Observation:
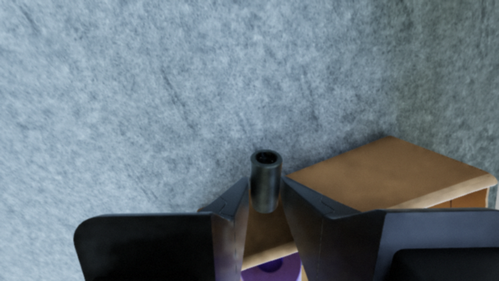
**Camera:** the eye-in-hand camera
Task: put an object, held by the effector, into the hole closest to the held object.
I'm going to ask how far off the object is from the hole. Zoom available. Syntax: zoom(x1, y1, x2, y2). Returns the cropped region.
zoom(180, 91, 370, 281)
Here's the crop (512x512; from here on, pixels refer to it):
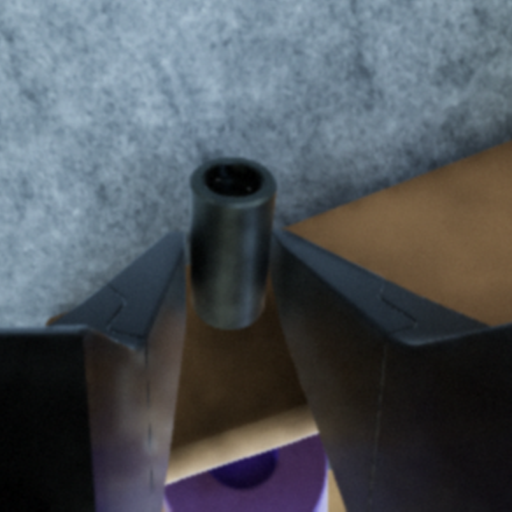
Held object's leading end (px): (227, 299)
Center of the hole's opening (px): (239, 447)
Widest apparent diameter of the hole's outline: 79 px
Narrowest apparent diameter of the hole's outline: 75 px
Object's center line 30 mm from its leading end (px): (232, 201)
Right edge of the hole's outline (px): (277, 444)
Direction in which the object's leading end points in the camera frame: [0.01, 0.88, 0.48]
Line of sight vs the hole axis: 34°
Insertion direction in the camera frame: [0.11, 0.93, 0.34]
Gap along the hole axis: 52.9 mm
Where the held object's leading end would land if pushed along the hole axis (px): (241, 448)
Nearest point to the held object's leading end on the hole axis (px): (225, 298)
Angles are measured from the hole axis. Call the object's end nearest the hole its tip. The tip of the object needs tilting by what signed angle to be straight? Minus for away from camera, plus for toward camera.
+9°
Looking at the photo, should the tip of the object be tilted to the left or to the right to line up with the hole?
To the right.
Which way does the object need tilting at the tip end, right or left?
Right
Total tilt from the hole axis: 10°
